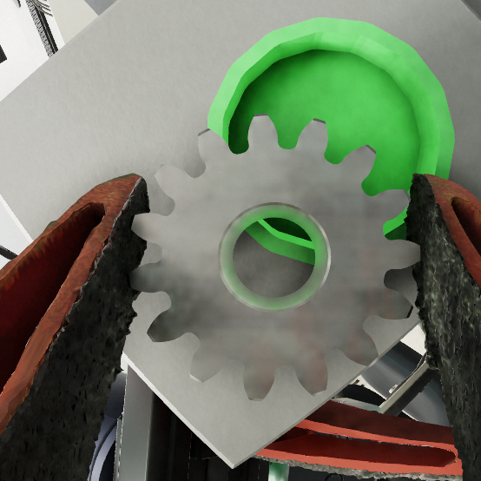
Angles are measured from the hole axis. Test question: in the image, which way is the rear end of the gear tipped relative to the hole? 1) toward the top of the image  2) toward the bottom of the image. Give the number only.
1
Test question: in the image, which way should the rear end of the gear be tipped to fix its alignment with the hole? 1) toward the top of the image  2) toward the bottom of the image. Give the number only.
2
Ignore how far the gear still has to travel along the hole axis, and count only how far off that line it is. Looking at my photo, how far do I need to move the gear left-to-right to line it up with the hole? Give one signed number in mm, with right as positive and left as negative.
+11.6 mm
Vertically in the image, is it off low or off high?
Low
